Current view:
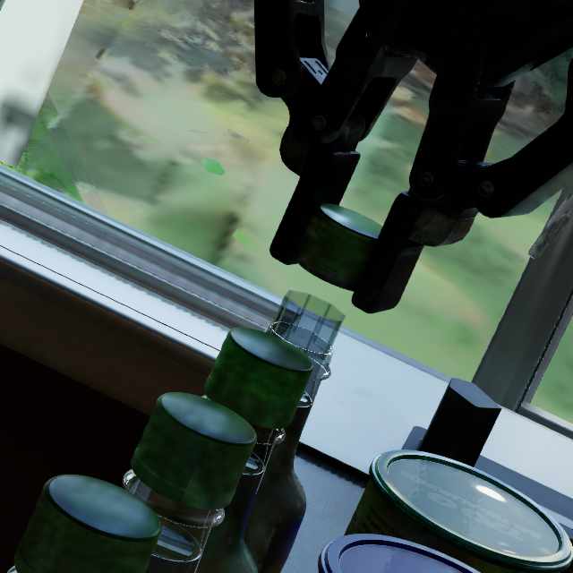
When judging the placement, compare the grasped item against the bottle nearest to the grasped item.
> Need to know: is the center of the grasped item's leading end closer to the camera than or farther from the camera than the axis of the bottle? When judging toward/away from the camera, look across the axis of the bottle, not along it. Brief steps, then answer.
Leading end at (332, 273), bottle at (315, 305)
Gap along the axis ≈ 11.1 mm
Pushed straight on, it lands at (318, 305)
Its miss has a component of 1.6 px farther from the camera
Scale that way ≈ 0.88 px/mm
Offset = 1.6 / 0.88 = 1.8 mm
Answer: farther
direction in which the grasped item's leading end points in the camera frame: [-0.39, 0.88, 0.27]
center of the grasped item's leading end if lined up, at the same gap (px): (329, 273)
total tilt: 1 degree
